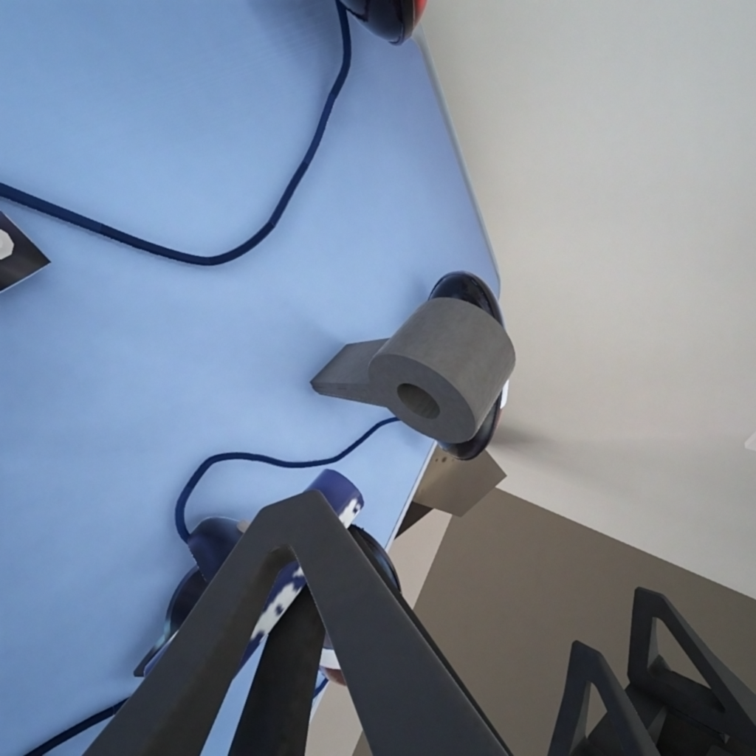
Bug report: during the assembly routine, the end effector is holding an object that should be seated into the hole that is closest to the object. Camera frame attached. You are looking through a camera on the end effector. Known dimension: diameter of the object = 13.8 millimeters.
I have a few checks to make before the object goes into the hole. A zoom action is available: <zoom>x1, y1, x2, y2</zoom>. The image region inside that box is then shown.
<zoom>300, 360, 500, 560</zoom>
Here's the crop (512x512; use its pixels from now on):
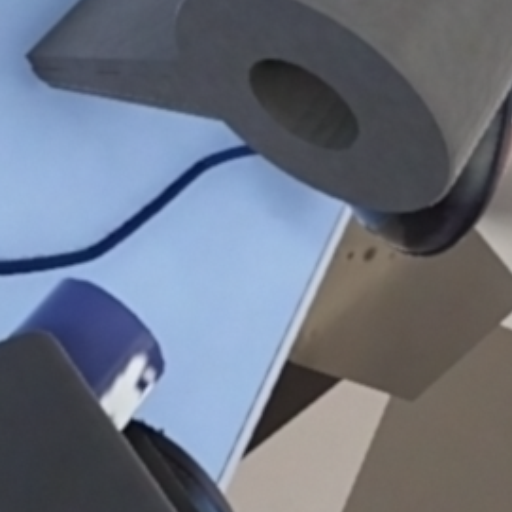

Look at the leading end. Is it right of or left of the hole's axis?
Left

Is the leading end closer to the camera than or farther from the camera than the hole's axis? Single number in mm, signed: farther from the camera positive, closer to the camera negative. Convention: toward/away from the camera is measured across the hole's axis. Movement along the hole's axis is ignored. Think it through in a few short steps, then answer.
Leading end at (119, 315), hole at (302, 105)
Gap along the axis ≈ 32.2 mm
Pushed straight in, it lands at (288, 93)
Its miss has a component of 0.9 px closer to the camera
Scale that way ≈ 4.07 px/mm
Offset = 0.9 / 4.07 = 0.2 mm
Answer: -0.2

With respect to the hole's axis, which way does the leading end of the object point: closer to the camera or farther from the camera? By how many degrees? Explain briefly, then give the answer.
If it were straight, the object would be seen about 79° from end-on
It's seen about 71° from end-on
Its rear end leans 79 - 71 = 8° closer to the camera, so its leading end points farther from the camera
Answer: Farther, 8 degrees

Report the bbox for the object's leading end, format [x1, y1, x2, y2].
[66, 266, 174, 364]

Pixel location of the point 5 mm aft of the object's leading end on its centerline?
(87, 354)

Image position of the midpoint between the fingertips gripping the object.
(27, 407)

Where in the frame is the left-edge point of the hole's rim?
(250, 66)

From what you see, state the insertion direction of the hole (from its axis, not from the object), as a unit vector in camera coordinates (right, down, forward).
[0.58, -0.67, 0.46]

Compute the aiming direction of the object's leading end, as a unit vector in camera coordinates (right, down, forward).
[0.57, -0.59, 0.57]

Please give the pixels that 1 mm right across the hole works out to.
8.6

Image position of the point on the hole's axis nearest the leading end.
(135, 329)

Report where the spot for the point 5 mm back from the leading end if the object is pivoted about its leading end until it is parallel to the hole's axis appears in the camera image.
(87, 357)
